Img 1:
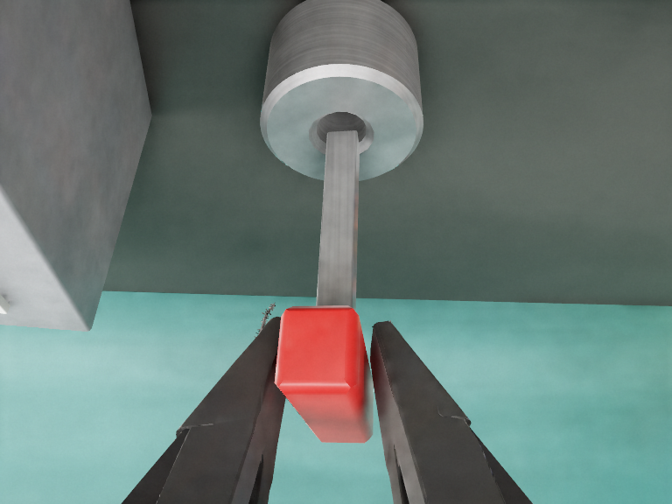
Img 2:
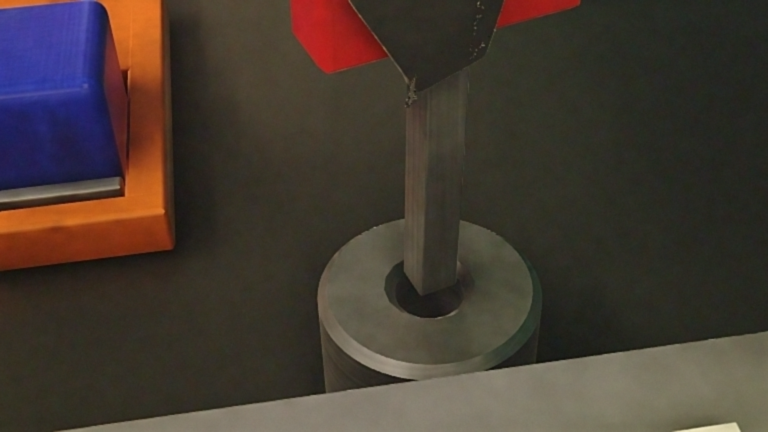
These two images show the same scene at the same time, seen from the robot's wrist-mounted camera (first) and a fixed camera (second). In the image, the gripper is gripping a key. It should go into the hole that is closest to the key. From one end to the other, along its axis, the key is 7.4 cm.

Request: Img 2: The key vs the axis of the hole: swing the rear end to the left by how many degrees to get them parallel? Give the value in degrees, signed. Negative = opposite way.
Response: 1.2
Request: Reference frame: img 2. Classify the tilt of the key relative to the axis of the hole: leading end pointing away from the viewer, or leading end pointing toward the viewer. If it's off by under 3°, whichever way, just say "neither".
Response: neither
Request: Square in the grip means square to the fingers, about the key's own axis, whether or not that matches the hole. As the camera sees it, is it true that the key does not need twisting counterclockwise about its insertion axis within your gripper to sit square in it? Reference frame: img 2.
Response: Yes
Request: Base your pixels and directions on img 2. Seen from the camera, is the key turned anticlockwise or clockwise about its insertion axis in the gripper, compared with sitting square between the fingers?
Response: Anticlockwise
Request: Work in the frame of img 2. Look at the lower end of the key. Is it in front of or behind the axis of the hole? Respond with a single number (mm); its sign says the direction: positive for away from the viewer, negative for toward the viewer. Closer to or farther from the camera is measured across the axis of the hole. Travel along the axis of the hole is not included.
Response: 0.7
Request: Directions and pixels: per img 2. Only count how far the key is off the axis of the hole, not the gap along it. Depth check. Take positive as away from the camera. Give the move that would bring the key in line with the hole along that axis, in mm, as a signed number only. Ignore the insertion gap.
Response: -0.7
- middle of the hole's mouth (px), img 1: [341, 135]
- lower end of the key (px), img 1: [343, 140]
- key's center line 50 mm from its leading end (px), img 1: [336, 311]
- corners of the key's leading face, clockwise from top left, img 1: [327, 130], [357, 128], [359, 149], [330, 150]
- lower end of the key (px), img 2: [429, 278]
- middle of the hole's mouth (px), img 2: [429, 285]
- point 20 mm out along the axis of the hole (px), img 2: [430, 209]
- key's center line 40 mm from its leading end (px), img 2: [436, 114]
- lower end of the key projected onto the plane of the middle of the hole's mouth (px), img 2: [429, 282]
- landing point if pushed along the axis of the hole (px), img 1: [343, 136]
